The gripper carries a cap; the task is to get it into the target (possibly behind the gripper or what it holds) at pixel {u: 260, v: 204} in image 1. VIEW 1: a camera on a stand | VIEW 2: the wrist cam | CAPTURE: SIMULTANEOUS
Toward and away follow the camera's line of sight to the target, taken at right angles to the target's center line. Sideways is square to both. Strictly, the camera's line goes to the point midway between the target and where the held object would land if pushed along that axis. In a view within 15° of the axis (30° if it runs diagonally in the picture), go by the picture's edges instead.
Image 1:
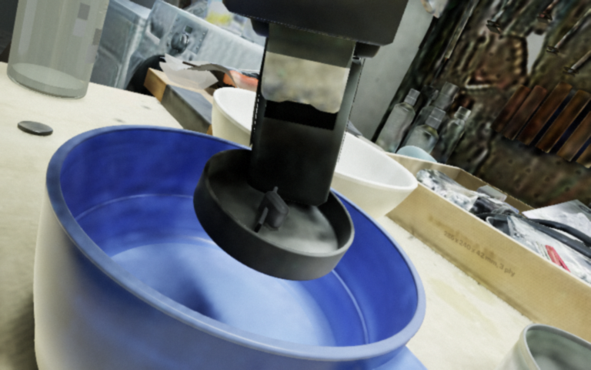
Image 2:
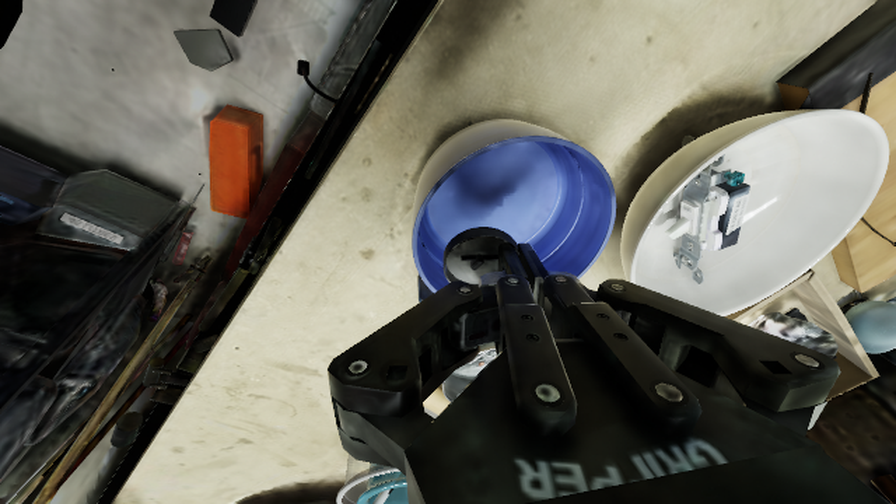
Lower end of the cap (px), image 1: [269, 220]
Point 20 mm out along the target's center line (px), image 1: [287, 144]
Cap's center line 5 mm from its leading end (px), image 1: [278, 205]
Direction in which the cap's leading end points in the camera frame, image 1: [-0.44, 0.78, 0.44]
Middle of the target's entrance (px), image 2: [515, 240]
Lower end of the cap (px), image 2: [480, 256]
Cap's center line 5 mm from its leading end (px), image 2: [481, 263]
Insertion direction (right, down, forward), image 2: [-0.15, -0.59, 0.80]
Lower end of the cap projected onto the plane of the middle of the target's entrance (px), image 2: [478, 250]
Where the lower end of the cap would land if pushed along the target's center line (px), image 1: [260, 239]
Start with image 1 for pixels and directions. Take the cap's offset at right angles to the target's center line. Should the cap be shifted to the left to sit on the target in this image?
Yes
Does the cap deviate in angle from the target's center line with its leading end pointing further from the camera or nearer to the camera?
Further
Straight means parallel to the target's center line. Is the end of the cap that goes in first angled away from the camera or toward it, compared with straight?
away
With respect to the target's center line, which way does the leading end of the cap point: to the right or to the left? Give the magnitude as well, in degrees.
Left, 3 deg
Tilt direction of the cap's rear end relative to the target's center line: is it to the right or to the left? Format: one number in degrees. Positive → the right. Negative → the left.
3
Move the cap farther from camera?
Yes
